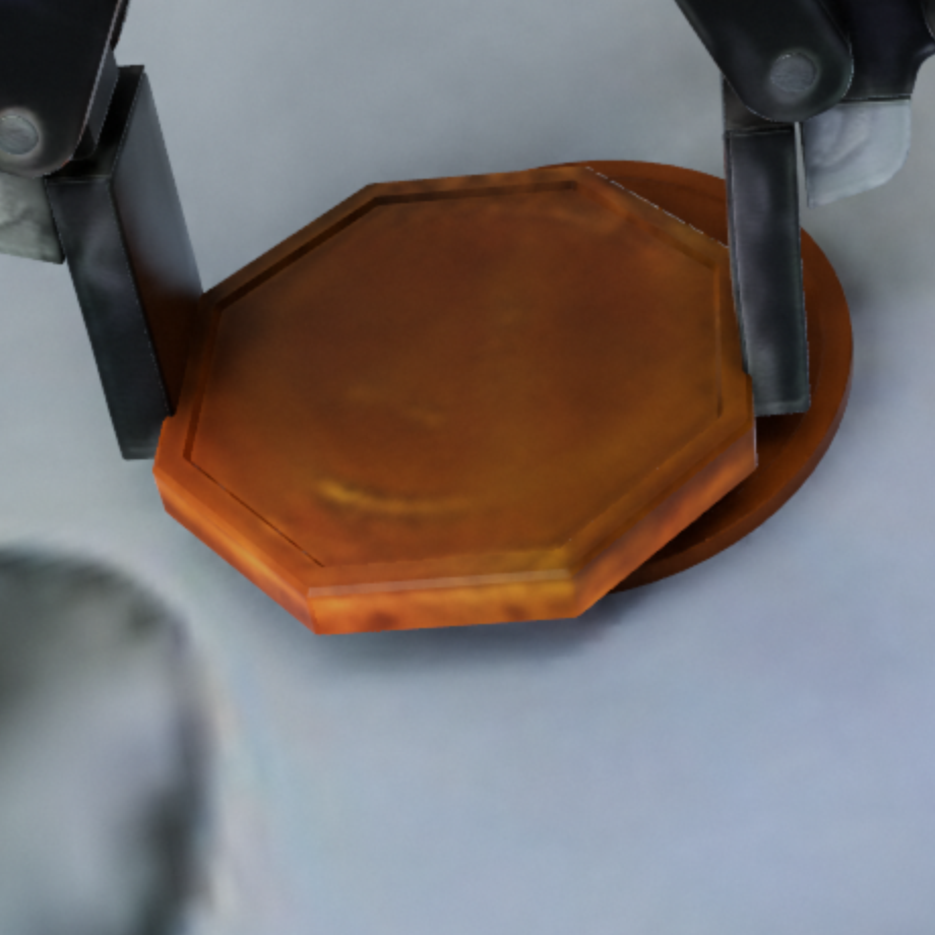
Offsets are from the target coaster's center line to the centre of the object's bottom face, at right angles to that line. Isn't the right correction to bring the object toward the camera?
No
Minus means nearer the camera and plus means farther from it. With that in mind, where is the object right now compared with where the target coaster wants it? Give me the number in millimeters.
-12.0 mm
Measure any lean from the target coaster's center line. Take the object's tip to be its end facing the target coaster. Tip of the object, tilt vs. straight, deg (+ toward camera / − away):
4°
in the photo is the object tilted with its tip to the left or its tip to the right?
left
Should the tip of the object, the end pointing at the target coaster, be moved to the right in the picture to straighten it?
Yes
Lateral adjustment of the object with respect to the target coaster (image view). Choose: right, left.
Right
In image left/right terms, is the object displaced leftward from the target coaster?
Yes
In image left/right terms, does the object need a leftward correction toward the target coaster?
No
